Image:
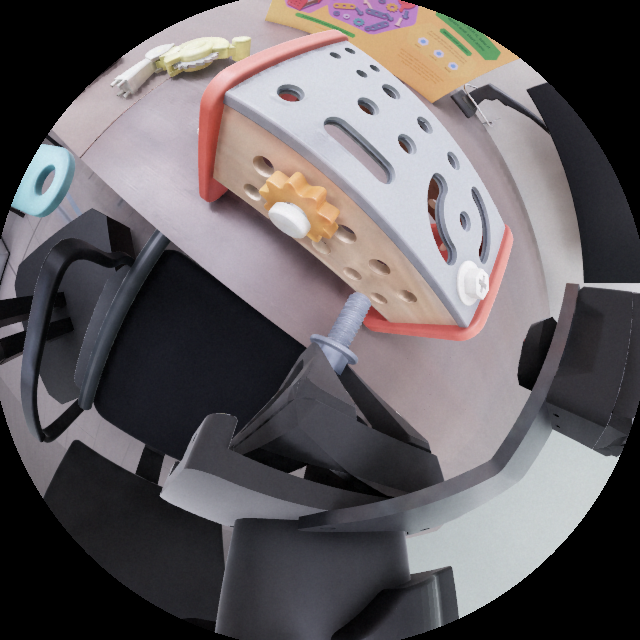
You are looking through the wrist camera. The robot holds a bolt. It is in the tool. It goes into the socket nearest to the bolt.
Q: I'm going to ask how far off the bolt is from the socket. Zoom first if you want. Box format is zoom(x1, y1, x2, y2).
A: zoom(290, 260, 430, 400)
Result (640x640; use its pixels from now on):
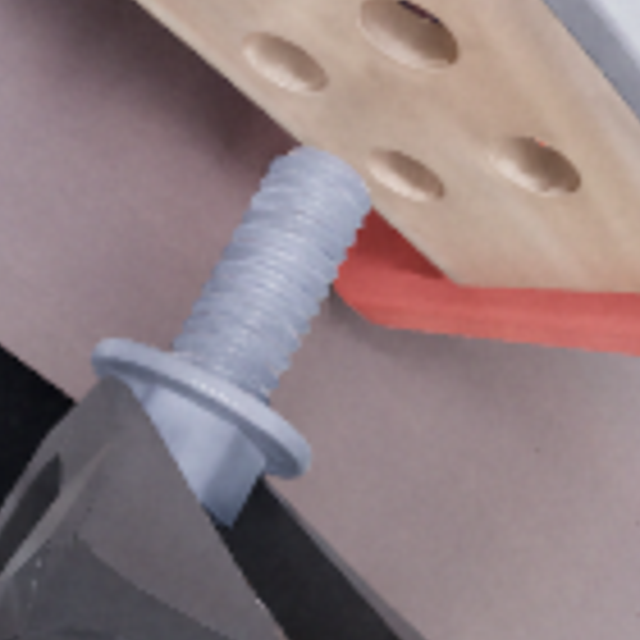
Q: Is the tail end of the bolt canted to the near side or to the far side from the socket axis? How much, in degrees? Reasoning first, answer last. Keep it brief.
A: If it were straight, the bolt would be seen about 67° from end-on
It's seen about 63° from end-on
Its tail end leans 67 - 63 = 4° to the near side, so its leading end points to the far side
Answer: Near side, 4°
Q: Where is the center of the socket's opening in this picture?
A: x=407, y=33
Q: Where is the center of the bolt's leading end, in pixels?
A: x=329, y=176
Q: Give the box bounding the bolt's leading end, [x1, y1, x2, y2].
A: [286, 145, 374, 205]
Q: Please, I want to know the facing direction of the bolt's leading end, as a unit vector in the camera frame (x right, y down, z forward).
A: [0.48, -0.82, 0.30]
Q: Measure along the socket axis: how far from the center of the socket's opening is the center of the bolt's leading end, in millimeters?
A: 27.6 mm
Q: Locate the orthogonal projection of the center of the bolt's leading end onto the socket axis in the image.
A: x=332, y=175
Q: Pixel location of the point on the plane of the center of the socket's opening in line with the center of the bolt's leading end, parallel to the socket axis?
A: x=405, y=35
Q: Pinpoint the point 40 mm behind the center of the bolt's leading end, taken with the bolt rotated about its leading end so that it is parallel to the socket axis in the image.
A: x=197, y=414
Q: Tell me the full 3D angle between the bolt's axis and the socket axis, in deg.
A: 4°
